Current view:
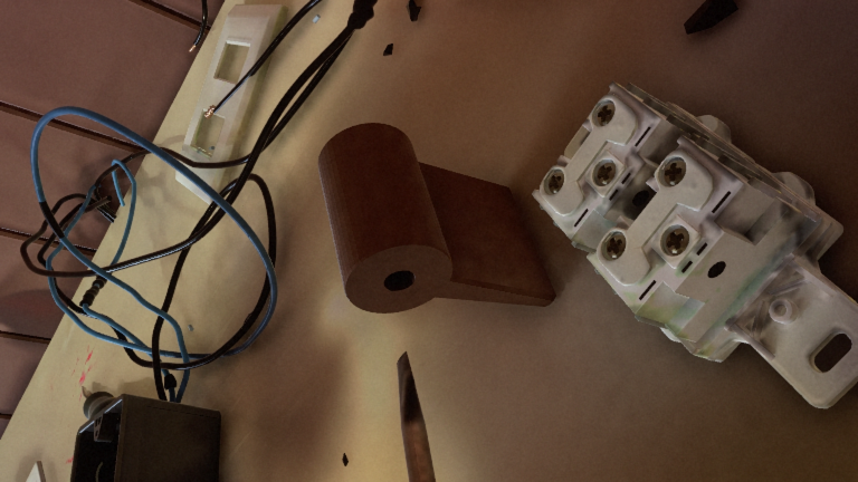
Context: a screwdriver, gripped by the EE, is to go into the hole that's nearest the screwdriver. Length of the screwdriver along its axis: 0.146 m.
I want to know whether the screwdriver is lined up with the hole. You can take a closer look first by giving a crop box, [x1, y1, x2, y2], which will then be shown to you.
[240, 140, 580, 480]
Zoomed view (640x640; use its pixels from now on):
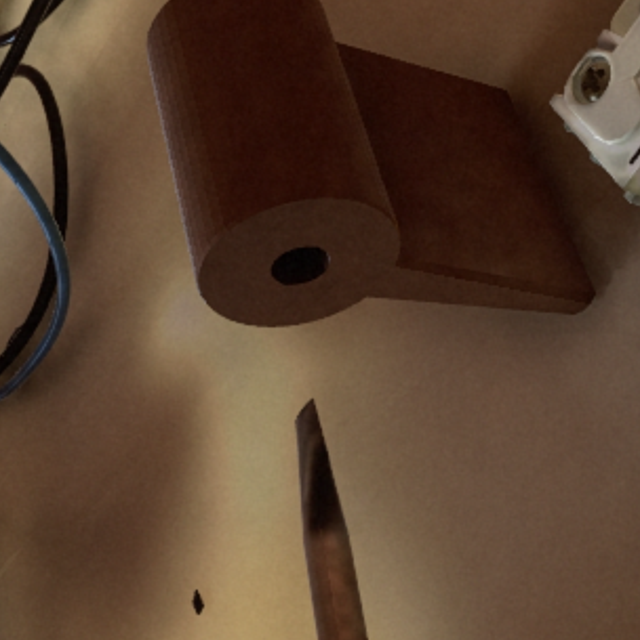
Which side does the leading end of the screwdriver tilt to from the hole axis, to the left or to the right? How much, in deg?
Right, 3°
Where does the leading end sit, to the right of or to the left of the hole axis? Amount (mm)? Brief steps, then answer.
Leading end at [304, 409], hole at [300, 265]
Gap along the axis ≈ 24.1 mm
Pushed straight in, it lands at [262, 246]
Its miss has a component of 31.8 px to the left
Scale that way ≈ 7.91 px/mm
Offset = 31.8 / 7.91 = 4.0 mm
=> Left, 4.0 mm
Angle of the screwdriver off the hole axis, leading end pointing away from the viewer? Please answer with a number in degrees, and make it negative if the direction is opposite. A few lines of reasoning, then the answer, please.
If it were straight, the screwdriver would be seen about 60° from end-on
It's seen about 45° from end-on
Its rear end leans 60 - 45 = 15° toward the viewer, so its leading end points away from the viewer
=> 15
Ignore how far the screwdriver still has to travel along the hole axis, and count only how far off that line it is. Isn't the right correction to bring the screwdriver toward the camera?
No
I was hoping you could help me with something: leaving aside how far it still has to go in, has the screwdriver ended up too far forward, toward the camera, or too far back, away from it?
forward
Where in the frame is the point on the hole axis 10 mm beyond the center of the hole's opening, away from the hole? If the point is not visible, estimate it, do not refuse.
[317, 328]
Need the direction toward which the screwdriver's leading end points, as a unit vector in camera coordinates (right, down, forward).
[-0.15, -0.57, 0.81]
